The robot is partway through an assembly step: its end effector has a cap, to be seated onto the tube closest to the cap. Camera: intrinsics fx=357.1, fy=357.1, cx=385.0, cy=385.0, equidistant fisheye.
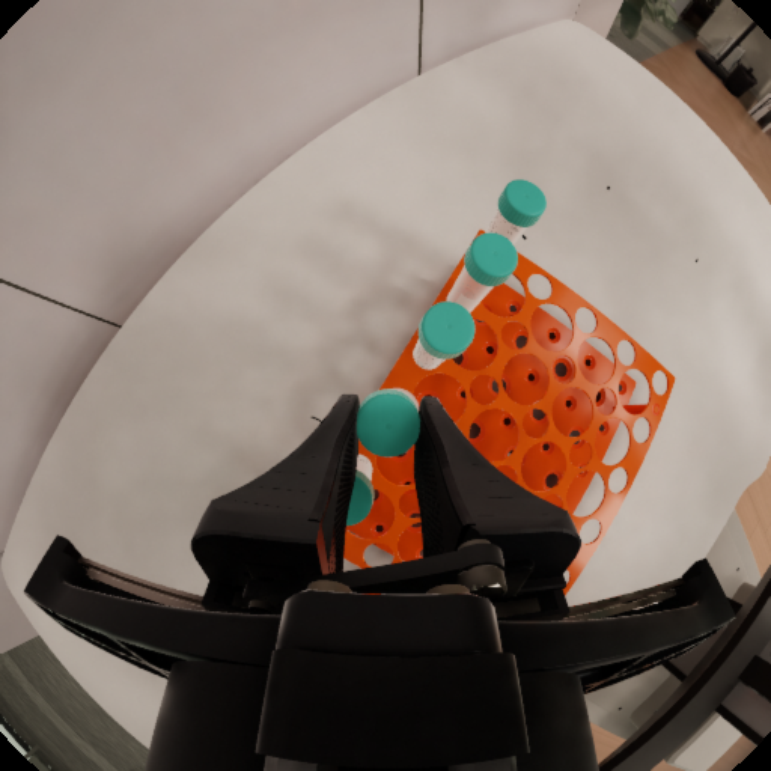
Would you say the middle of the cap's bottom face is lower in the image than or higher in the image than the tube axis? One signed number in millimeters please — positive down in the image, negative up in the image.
3.0
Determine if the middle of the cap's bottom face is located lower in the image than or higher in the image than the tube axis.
lower
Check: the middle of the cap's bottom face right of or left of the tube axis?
left
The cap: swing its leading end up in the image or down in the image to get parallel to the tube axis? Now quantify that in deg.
down, 9 deg
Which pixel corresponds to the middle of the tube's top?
[396, 411]
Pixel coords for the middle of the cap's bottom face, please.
[387, 420]
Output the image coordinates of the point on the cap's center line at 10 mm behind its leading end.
[388, 426]
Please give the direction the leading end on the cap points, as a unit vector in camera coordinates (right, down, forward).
[0.00, -0.08, 1.00]
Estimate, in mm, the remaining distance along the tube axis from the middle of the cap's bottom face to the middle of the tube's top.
Hard to tell when looking along the axis: probably 0 to 14 mm. A look from the side would settle it.
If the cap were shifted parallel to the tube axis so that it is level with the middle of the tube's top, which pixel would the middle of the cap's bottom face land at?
[387, 419]
